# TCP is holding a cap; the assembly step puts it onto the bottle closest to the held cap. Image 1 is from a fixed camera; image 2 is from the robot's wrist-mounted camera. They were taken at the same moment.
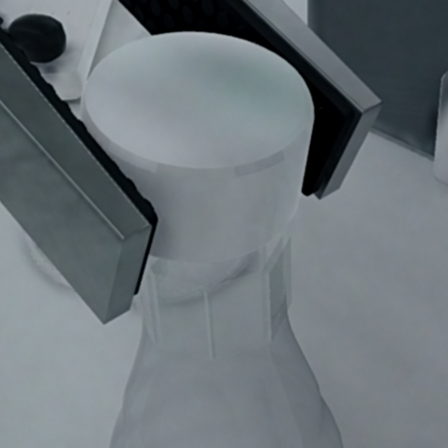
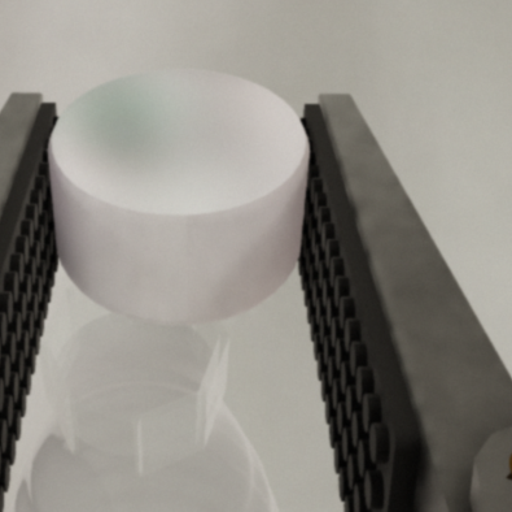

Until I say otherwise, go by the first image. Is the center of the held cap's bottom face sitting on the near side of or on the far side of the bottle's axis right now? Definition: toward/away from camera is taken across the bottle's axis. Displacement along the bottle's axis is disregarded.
near side
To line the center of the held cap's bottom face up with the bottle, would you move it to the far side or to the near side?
far side
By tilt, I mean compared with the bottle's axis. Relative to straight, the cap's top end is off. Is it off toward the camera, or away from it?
toward
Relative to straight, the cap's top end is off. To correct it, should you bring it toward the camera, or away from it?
away
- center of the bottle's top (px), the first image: (207, 237)
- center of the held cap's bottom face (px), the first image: (190, 188)
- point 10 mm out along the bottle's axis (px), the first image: (204, 190)
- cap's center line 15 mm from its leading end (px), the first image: (196, 113)
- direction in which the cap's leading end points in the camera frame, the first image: [-0.02, 0.76, 0.65]
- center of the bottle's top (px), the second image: (132, 340)
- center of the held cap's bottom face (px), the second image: (177, 246)
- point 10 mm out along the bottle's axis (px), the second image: (131, 299)
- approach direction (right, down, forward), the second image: [0.03, 0.66, 0.75]
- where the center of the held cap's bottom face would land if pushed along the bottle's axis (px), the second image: (176, 313)
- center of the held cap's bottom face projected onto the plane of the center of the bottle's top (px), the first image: (197, 267)
